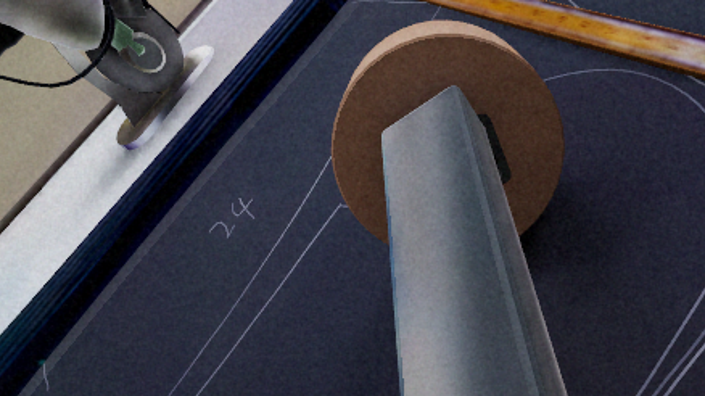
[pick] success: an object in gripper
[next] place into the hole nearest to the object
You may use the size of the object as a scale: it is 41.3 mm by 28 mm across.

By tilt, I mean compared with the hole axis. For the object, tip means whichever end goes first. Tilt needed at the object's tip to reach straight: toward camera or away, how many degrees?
Away, 16°

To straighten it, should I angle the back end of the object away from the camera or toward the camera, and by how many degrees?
Toward the camera, 16 degrees

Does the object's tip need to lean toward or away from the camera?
It needs to lean away from the camera.

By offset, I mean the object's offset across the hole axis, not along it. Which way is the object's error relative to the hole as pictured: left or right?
Left

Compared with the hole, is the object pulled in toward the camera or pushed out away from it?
Pulled in

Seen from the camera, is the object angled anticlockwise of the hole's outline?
Yes

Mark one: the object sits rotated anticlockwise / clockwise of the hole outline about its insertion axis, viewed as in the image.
anticlockwise

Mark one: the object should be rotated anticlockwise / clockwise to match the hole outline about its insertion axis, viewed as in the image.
clockwise
